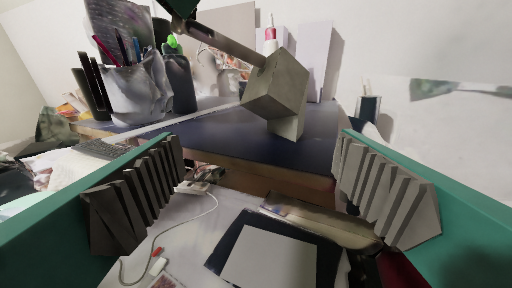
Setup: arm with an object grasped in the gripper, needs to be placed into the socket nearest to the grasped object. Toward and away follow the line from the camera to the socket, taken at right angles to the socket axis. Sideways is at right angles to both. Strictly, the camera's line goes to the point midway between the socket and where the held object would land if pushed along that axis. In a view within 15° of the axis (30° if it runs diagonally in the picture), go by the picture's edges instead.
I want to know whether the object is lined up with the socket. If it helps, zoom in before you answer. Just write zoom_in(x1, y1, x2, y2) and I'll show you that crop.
zoom_in(200, 0, 300, 100)
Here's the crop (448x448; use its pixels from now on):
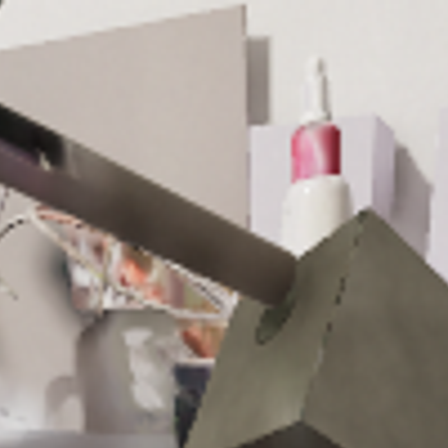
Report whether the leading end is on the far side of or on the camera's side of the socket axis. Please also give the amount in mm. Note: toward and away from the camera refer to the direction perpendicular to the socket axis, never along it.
Unclear from this view: somewhere between 10.0 mm to the camera's side and 6.0 mm to the far side. I'd look again from closer, or from another side.
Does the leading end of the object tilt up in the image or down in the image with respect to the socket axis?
Up
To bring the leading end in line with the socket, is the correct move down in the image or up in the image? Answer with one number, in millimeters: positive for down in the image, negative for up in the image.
8.3
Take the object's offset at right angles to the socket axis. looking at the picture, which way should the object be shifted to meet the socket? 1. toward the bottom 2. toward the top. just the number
1
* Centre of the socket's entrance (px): (275, 314)
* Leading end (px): (282, 281)
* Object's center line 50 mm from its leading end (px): (120, 202)
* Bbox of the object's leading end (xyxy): [268, 252, 297, 309]
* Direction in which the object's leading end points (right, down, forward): [0.86, 0.16, 0.48]
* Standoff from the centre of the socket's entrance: 4.4 mm
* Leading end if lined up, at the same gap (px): (264, 305)
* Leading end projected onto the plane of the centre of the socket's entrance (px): (293, 290)
